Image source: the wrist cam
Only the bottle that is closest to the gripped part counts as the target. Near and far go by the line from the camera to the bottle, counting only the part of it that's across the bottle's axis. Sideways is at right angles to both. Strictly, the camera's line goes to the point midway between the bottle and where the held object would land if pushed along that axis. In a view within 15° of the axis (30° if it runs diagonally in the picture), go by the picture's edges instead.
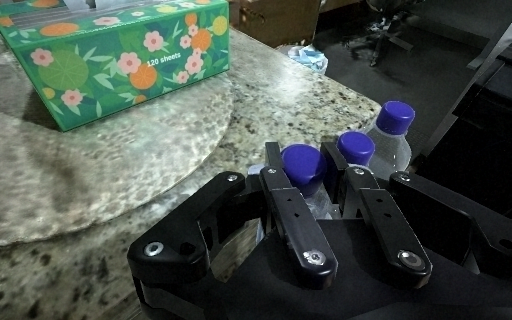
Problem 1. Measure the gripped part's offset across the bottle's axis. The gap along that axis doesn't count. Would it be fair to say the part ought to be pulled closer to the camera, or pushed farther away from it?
pulled

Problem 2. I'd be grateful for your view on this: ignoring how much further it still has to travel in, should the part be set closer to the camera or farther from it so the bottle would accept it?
closer

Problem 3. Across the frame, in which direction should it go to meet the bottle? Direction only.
right

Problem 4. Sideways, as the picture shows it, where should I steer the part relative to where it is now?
Further right

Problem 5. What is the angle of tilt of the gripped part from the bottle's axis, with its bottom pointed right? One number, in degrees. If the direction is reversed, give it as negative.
-1

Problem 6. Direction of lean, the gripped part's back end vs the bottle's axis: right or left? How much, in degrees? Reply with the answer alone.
Right, 1°
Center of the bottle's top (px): [311, 200]
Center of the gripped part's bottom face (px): [297, 180]
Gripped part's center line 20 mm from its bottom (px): [303, 160]
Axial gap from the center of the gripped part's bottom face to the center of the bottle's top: 11.9 mm
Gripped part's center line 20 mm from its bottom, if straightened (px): [303, 158]
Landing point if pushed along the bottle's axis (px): [294, 191]
